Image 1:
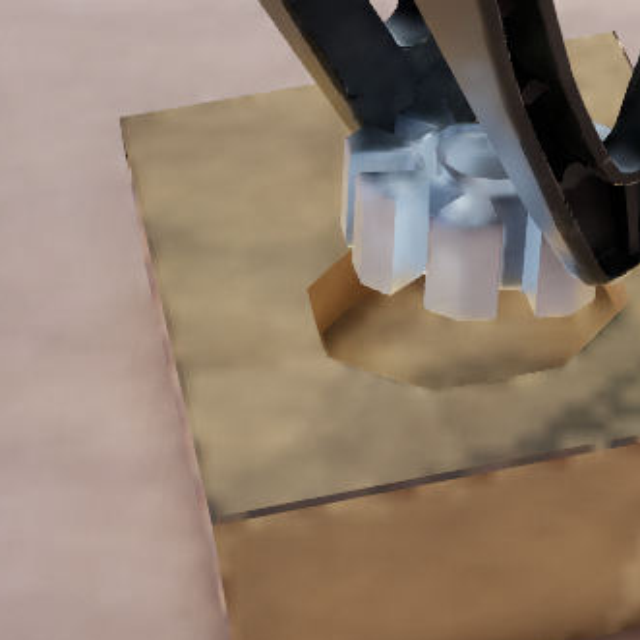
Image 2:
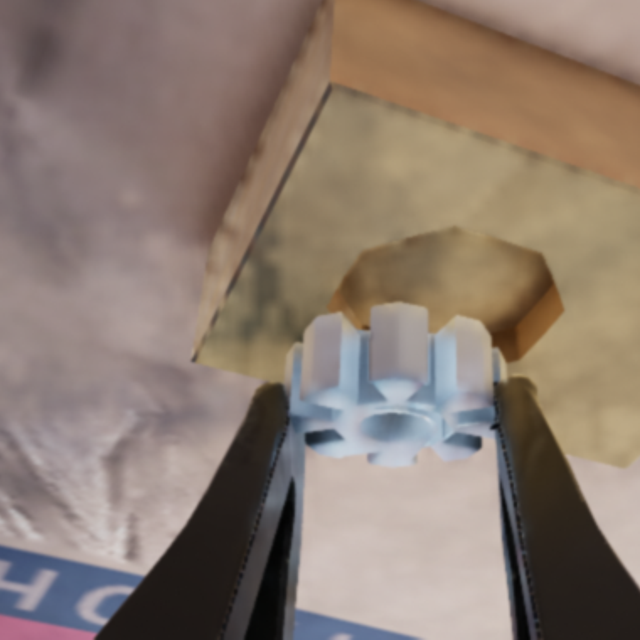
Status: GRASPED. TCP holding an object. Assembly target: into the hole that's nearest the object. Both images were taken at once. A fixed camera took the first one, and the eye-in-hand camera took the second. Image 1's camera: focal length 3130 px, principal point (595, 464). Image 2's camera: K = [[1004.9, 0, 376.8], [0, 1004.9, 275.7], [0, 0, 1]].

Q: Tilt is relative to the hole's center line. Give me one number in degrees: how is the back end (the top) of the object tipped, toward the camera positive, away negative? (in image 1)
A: -4.3°
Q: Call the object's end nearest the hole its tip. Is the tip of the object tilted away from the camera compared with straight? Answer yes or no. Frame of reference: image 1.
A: no
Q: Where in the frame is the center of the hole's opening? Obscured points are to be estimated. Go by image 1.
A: (466, 294)
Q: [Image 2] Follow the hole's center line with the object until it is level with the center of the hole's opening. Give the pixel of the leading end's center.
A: (395, 301)
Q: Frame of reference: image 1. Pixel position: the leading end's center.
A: (485, 253)
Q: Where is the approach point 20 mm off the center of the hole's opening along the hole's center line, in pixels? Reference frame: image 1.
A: (450, 144)
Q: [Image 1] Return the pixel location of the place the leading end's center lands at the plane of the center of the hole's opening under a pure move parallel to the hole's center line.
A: (493, 330)
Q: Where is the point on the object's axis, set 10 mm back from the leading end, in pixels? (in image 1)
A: (491, 172)
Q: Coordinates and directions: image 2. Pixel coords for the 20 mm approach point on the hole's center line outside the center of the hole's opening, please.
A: (451, 415)
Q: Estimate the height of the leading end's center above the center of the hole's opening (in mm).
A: 10.4 mm
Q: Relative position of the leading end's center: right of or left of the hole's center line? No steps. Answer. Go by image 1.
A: right
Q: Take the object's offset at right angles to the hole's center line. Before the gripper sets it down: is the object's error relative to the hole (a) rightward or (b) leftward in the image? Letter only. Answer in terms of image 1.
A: a
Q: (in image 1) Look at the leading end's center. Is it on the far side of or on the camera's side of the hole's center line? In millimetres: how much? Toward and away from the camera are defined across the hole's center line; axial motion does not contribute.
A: camera's side, 7.8 mm
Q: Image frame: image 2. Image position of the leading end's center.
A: (396, 354)
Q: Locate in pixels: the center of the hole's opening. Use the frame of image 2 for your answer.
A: (445, 308)
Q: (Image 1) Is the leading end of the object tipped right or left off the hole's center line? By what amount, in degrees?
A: left, 8.8 degrees
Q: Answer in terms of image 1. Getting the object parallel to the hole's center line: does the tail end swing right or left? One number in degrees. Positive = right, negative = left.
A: -8.8
